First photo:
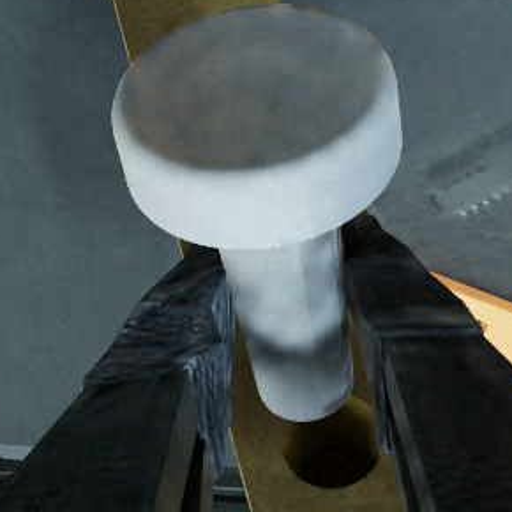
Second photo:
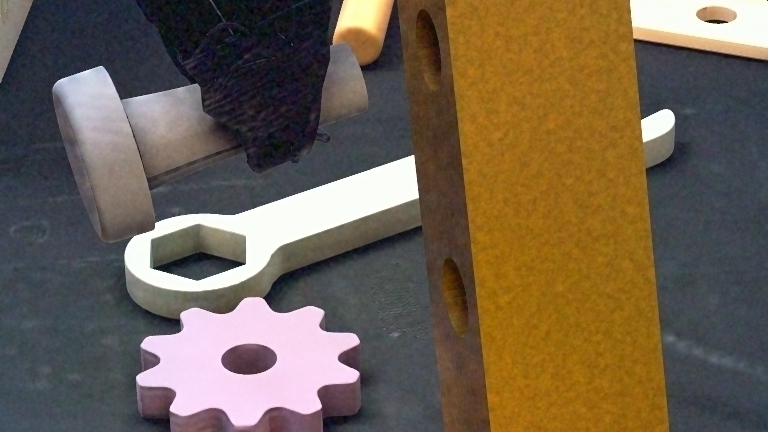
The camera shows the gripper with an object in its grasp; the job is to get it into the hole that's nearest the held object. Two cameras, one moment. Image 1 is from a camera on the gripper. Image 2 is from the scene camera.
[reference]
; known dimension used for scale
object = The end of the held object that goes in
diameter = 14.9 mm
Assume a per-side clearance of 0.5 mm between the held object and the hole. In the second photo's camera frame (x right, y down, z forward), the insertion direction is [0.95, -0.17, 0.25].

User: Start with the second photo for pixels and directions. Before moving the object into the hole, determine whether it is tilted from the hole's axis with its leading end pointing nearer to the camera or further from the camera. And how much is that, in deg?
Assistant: nearer, 3°

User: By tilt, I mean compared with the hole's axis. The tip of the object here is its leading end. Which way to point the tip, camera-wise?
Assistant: Away from the camera.

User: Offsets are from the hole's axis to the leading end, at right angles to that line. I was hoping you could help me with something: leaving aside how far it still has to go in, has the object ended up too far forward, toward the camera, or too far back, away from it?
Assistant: forward

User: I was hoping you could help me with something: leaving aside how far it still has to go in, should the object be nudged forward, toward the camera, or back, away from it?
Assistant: back

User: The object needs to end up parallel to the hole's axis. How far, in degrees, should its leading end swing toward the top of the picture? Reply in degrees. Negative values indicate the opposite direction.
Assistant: -8

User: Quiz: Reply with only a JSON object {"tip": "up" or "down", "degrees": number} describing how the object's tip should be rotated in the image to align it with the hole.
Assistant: {"tip": "down", "degrees": 8}

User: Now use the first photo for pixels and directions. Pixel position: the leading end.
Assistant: (305, 381)

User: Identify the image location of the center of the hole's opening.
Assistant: (331, 438)

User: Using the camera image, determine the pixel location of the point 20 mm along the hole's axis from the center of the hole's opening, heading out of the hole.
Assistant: (321, 378)

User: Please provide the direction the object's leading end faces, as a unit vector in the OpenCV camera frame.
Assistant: [0.12, 0.73, 0.67]

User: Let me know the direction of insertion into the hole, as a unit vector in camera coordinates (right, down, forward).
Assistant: [0.11, 0.62, 0.78]

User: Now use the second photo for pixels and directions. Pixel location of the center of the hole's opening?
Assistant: (428, 49)

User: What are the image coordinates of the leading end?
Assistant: (356, 76)

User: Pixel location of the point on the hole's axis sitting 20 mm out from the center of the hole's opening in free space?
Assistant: (328, 65)

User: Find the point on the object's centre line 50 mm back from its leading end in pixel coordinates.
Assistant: (106, 154)

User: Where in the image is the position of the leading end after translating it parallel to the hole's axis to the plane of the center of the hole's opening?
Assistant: (432, 63)

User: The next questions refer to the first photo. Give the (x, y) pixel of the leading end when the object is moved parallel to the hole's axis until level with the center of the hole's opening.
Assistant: (315, 427)
